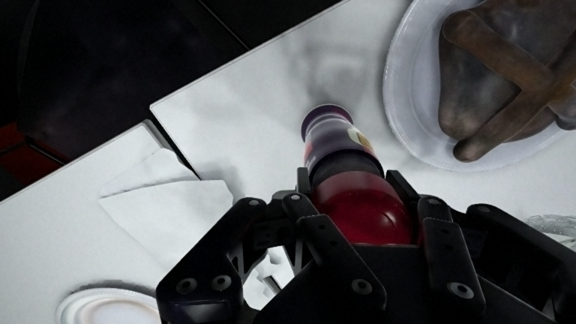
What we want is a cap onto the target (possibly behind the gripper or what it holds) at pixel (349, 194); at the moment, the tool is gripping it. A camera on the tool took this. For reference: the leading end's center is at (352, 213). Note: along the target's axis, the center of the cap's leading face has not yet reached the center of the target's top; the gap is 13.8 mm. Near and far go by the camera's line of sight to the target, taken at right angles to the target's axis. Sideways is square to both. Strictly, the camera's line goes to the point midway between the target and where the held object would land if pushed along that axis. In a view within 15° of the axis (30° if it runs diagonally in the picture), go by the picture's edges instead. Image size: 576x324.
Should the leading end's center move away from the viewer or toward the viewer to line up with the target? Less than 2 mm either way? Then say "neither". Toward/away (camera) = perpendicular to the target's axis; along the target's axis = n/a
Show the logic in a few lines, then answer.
Leading end at (352, 213), target at (349, 194)
Gap along the axis ≈ 13.8 mm
Pushed straight on, it lands at (347, 198)
Its miss has a component of 3.6 px away from the viewer
Scale that way ≈ 1.4 px/mm
Offset = 3.6 / 1.4 = 2.6 mm
So: Toward
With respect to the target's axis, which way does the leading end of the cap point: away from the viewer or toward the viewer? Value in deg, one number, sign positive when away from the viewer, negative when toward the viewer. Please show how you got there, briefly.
Leading end at (352, 213)
20 mm back along its center line: (359, 236)
If it were straight, that would be at (360, 239)
The difference has a component of 3.0 px toward the viewer
At about 1.58 px/mm, that's 3.0 / 1.58 = 1.9 mm
Its back end leans asin(1.9 / 20) = 5° that way, so its leading end points away from the viewer
So: 5
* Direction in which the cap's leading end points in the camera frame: [0.04, -0.37, 0.93]
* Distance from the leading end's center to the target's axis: 3.3 mm
